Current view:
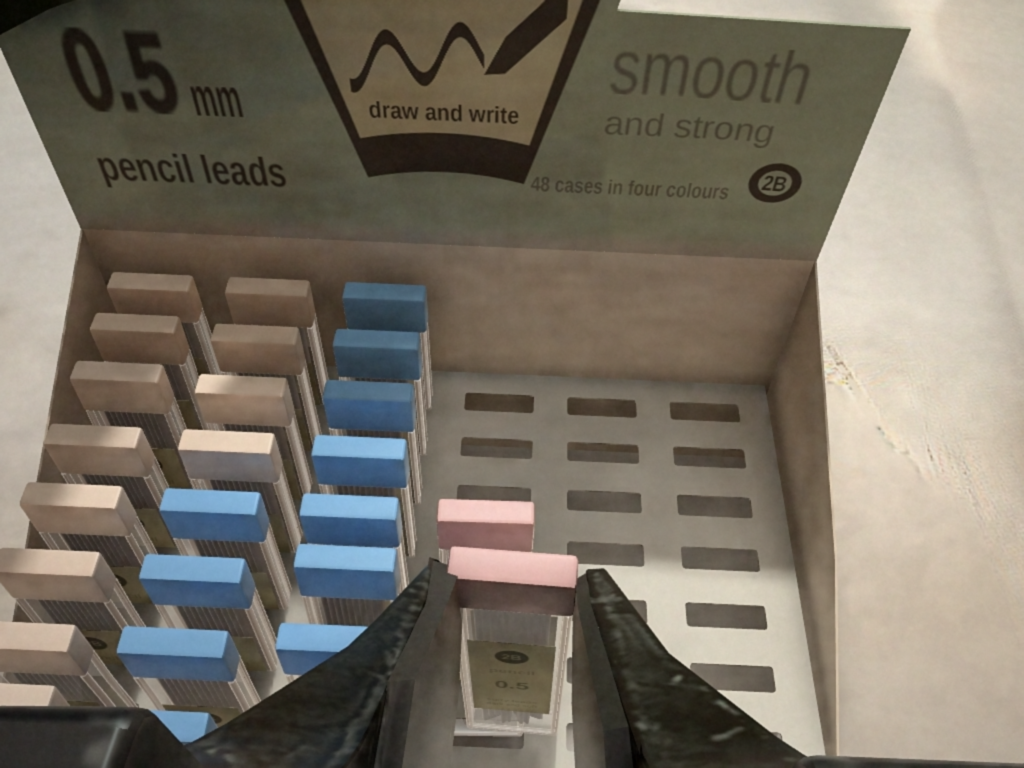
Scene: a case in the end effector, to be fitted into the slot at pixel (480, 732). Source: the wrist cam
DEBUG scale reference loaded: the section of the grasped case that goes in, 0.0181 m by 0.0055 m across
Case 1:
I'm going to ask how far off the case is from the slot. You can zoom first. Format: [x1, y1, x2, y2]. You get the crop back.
[410, 508, 670, 768]
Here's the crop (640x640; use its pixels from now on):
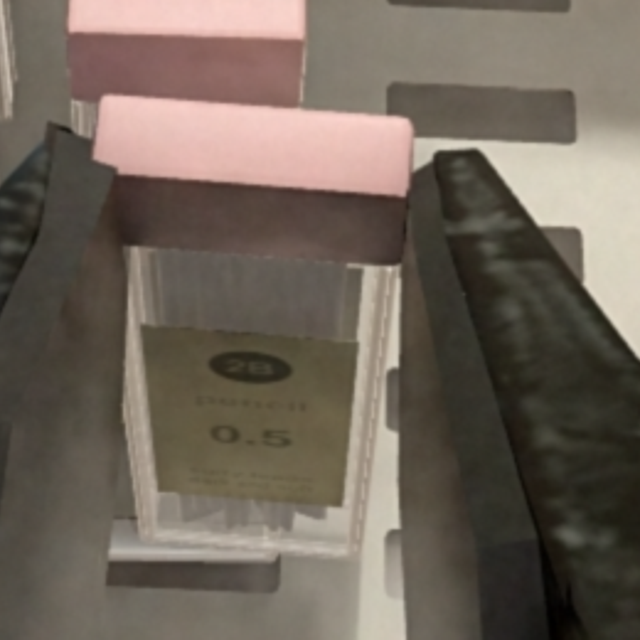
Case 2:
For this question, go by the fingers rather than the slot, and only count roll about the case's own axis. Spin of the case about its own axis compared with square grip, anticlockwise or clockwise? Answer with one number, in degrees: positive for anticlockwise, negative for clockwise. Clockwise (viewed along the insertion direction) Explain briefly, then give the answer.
Across its lower end, its midline runs from (142, 510) to (363, 530)
Square in the fingers, that would run from (142, 516) to (364, 524)
So it's rolled about 3° clockwise
Answer: -3
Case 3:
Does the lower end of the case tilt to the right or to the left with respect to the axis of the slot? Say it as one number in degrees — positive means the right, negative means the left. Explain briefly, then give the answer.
Lower end at (252, 520)
50 mm back along its center line: (253, 295)
If it were straight, that would be at (272, 240)
The difference has a component of 18.3 px to the left
At about 15.35 px/mm, that's 18.3 / 15.35 = 1.2 mm
Its rear end leans asin(1.2 / 50) = 1° that way, so its lower end points to the right
Answer: 1
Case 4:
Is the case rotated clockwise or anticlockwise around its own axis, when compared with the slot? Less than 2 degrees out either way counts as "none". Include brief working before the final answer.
Across its lower end, its midline runs from (142, 510) to (363, 530)
Matched to the slot, that would run from (142, 516) to (364, 524)
So it's rolled about 3° clockwise
Answer: Clockwise
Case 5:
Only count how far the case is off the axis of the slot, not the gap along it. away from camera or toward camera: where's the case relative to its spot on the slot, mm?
away from camera, 1.9 mm
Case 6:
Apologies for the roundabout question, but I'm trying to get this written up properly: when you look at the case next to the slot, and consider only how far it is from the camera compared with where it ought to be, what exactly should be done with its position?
Move it closer to the camera
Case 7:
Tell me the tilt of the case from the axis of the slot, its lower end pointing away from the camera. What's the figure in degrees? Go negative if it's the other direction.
4
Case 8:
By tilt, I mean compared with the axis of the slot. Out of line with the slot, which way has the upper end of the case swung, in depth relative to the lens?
Toward the lens
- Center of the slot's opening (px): (173, 553)
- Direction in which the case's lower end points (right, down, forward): [0.00, 0.57, 0.82]
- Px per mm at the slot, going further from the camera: 12.2
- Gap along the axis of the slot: 3.0 mm
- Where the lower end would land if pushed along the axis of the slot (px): (252, 533)
